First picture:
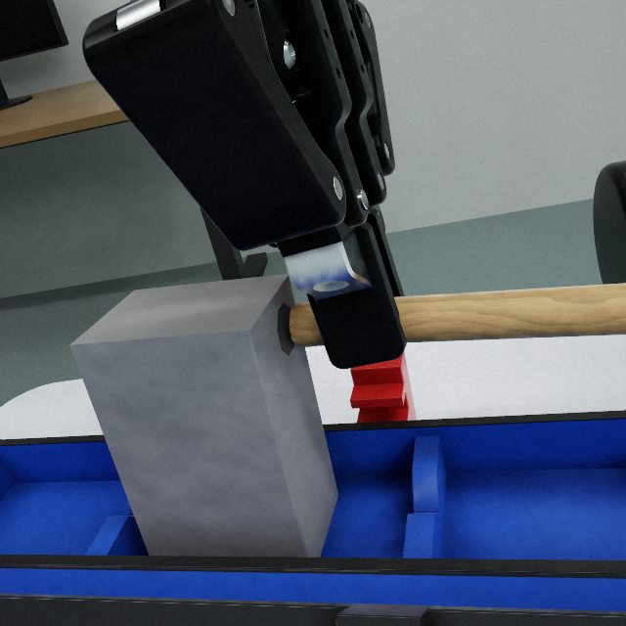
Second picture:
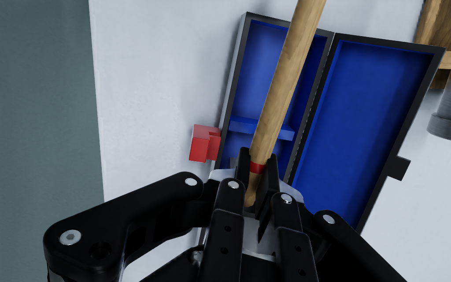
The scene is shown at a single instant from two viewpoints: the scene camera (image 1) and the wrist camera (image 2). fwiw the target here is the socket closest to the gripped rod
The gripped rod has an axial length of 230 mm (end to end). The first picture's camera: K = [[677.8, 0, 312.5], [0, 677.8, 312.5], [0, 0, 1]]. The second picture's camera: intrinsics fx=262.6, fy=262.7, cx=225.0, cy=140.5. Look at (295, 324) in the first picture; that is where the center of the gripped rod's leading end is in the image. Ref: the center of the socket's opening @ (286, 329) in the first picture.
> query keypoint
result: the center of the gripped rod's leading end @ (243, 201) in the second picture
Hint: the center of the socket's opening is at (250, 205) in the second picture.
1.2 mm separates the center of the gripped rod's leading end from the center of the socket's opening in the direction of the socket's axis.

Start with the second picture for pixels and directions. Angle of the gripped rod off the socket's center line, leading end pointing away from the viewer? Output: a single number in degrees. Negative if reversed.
-1
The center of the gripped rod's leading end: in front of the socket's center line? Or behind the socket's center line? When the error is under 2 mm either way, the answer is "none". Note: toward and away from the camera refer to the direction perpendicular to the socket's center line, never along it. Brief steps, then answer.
The second picture: leading end at (243, 201), socket at (250, 205)
The first picture: leading end at (295, 324), socket at (286, 329)
Let g be the gap along the axis, d the offset away from the second picture's camera, and s the offset to the right in the second picture
s ≈ -5.1 mm
In the second picture it looks 1.0 mm out along the axis: 0.85 g + 0.52 d + 0.01 s = 1.0
In the first picture it looks -1.0 mm across the axis (down is positive): 0.98 d + 0.21 s = -1.0
Solving: g = 1.2 mm, d = 0.1 mm
Answer: none
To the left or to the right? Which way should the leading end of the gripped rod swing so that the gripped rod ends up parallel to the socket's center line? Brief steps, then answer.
Leading end at (243, 201)
50 mm back along its center line: (268, 126)
If it were straight, that would be at (264, 125)
The difference has a component of 4.8 px to the right
At about 1.83 px/mm, that's 4.8 / 1.83 = 2.6 mm
Its rear end leans asin(2.6 / 50) = 3° that way, so its leading end points to the left
Answer: right
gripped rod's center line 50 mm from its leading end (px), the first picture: (467, 316)
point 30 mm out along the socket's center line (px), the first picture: (388, 320)
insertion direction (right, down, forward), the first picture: [-0.95, 0.08, 0.29]
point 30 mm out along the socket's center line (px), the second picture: (263, 162)
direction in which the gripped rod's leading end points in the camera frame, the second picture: [-0.27, 0.91, 0.32]
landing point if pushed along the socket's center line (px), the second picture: (242, 203)
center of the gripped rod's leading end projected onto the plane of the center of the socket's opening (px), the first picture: (291, 325)
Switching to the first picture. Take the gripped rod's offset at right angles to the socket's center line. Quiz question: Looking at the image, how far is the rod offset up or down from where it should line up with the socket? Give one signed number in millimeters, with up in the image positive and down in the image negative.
+1.0 mm
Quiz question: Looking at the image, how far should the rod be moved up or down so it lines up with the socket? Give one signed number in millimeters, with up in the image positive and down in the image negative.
-1.0 mm
